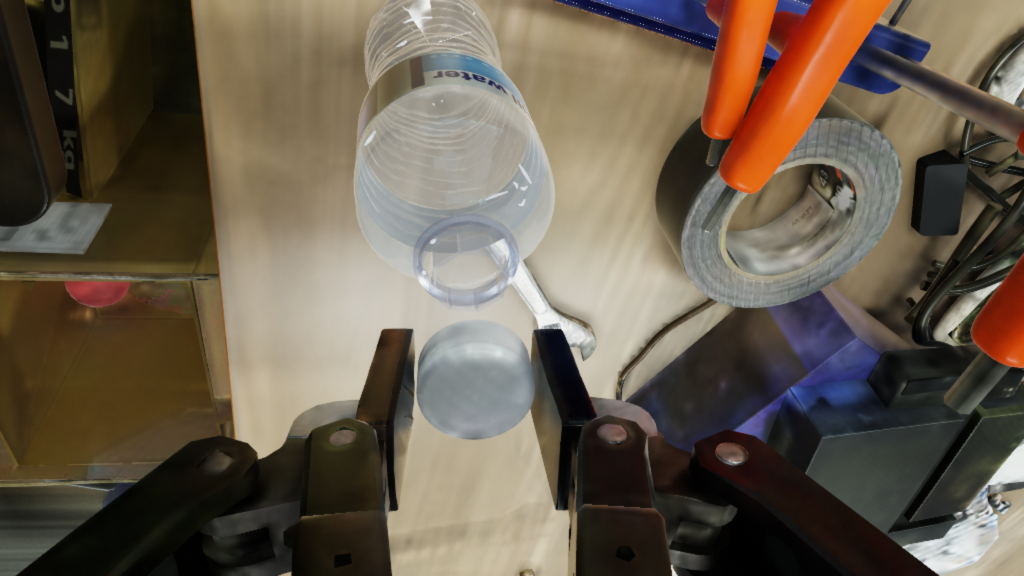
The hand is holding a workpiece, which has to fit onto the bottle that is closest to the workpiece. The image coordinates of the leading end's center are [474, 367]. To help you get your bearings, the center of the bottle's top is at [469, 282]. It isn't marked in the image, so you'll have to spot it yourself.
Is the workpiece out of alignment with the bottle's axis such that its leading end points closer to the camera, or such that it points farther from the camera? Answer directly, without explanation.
Farther
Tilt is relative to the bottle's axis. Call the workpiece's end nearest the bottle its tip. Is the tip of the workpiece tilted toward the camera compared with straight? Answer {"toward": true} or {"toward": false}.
{"toward": false}
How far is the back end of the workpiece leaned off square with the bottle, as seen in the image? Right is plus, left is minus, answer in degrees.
-3°
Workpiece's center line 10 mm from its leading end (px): [475, 395]
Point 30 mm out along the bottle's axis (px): [480, 364]
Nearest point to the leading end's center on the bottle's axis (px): [479, 360]
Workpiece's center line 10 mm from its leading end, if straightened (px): [478, 400]
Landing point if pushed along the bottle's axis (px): [464, 289]
